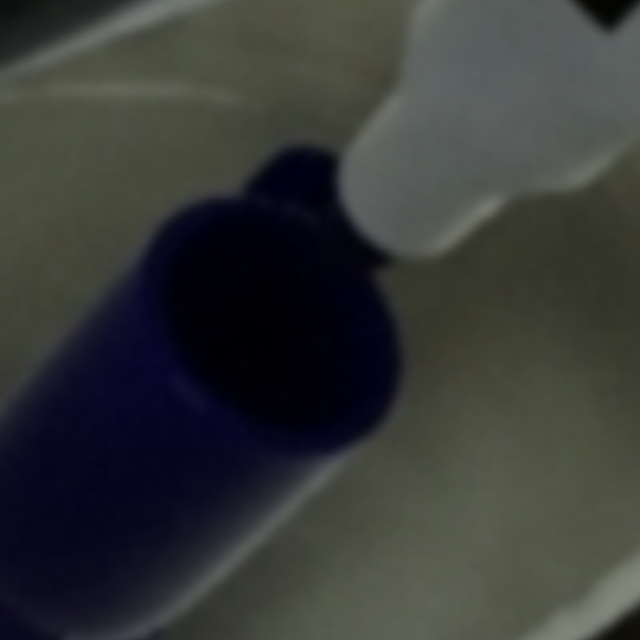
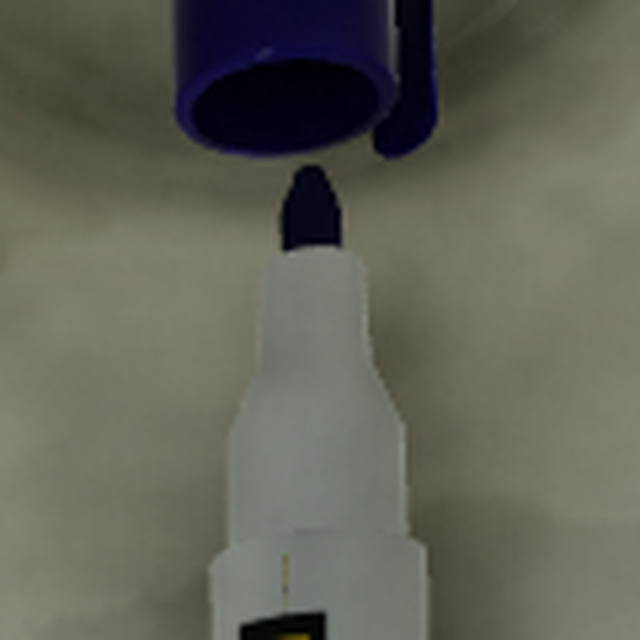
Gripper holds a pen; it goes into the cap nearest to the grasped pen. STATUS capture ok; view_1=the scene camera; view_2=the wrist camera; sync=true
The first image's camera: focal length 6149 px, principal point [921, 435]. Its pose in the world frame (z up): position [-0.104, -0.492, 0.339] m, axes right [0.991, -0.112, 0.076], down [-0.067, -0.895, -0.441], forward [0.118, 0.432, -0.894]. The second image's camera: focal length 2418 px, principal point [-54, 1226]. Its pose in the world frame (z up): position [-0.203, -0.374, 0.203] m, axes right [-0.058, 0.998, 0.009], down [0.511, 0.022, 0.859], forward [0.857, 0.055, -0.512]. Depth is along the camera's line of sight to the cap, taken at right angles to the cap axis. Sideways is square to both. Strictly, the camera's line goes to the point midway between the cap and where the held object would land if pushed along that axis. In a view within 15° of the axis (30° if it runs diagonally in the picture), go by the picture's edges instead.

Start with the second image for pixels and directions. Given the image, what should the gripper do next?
Shift the pen 2.3 mm to the near side. Then push it straight in.
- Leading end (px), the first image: [330, 265]
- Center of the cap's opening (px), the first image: [274, 322]
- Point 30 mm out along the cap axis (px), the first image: [558, 38]
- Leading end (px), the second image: [309, 164]
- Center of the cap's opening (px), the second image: [284, 107]
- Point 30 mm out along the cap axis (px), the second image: [295, 529]
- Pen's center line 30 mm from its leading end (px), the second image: [318, 582]
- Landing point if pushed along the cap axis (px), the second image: [308, 120]
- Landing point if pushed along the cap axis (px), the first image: [301, 294]
